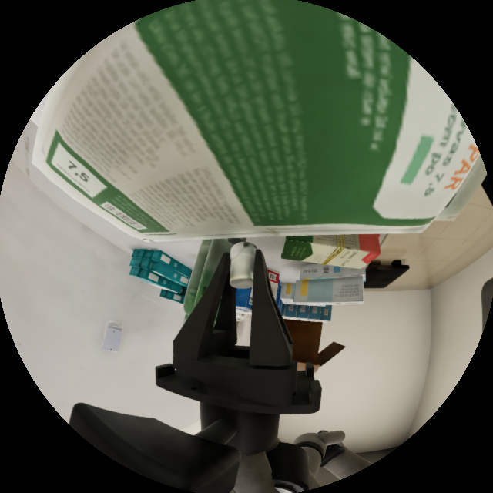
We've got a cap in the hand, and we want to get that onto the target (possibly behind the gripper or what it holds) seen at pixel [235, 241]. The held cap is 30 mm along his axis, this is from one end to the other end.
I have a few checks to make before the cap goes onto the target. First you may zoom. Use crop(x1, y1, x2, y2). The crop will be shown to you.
crop(200, 230, 300, 330)
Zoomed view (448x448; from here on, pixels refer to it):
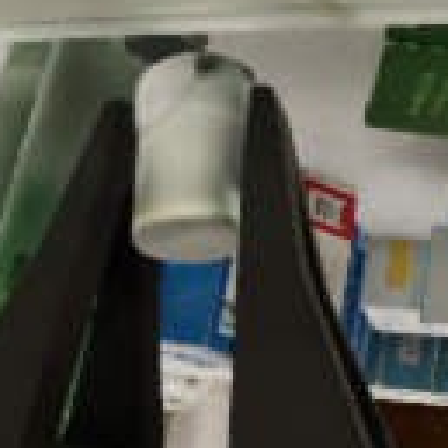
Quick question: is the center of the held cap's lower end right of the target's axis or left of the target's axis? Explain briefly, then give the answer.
Leading end at [197, 87], target at [160, 49]
Gap along the axis ≈ 6.0 mm
Pushed straight on, it lands at [204, 56]
Its miss has a component of 44.6 px right
Scale that way ≈ 5.61 px/mm
Offset = 44.6 / 5.61 = 8.0 mm
So: right
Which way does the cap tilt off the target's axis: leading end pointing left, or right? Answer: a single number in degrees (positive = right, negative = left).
-6
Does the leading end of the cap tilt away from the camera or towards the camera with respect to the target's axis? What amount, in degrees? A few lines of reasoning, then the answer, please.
If it were straight, the cap would be seen about 67° from end-on
It's seen about 54° from end-on
Its rear end leans 67 - 54 = 13° towards the camera, so its leading end points away from the camera
So: away, 13 deg
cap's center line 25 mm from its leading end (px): [188, 216]
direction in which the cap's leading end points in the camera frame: [0.05, -0.80, 0.60]
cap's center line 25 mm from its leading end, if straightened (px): [167, 224]
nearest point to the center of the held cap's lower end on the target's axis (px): [152, 79]
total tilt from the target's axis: 14 deg
